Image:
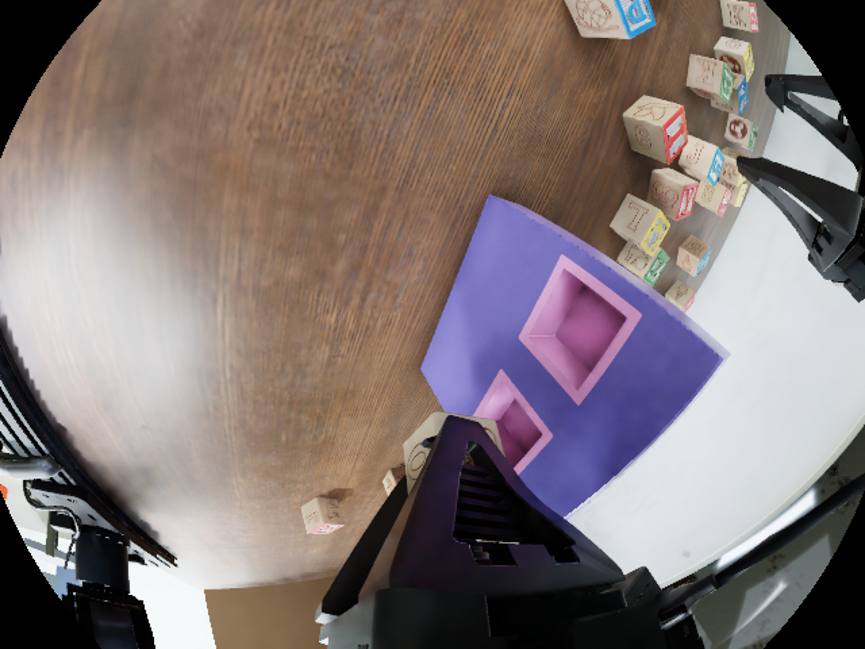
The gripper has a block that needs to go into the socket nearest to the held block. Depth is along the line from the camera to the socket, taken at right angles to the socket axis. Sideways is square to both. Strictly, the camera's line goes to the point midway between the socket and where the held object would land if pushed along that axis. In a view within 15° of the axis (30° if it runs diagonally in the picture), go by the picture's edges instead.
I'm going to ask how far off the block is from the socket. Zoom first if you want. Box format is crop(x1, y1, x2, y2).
crop(380, 340, 610, 570)
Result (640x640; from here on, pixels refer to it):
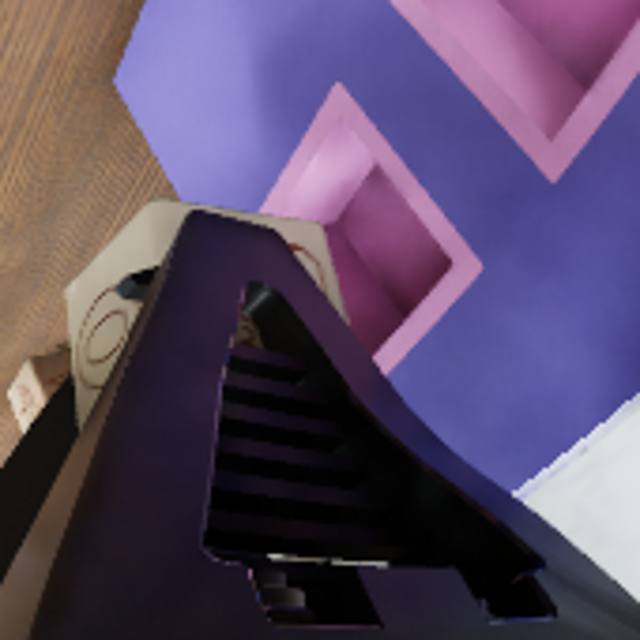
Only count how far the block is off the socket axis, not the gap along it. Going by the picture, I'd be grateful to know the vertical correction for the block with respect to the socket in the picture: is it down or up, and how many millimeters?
Up, 13.2 mm
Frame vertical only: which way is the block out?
Toward the bottom
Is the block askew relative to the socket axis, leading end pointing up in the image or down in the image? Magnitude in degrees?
down, 16°
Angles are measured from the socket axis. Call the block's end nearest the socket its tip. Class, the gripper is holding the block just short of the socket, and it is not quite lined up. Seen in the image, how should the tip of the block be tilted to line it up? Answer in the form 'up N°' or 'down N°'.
up 16°
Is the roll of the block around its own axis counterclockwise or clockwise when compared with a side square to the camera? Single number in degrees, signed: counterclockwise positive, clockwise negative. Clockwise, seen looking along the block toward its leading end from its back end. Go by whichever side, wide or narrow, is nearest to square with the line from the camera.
25
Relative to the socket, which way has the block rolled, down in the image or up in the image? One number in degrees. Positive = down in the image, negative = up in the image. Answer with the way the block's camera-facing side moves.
9
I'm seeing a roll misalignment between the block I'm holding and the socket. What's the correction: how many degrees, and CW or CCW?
9° CCW
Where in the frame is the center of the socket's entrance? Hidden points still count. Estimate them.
[348, 249]
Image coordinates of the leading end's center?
[290, 351]
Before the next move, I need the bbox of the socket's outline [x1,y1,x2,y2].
[263, 113, 454, 378]
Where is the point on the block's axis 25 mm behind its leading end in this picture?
[144, 343]
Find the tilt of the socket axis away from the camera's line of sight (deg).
48°
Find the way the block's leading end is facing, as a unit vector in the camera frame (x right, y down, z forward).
[0.88, 0.27, 0.40]
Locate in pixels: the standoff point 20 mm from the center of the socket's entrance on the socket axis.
[249, 274]
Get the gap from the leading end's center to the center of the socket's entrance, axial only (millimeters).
15.2 mm
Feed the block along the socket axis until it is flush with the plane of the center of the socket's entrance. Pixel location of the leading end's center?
[363, 328]
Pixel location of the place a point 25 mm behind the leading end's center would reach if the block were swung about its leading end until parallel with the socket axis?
[148, 392]
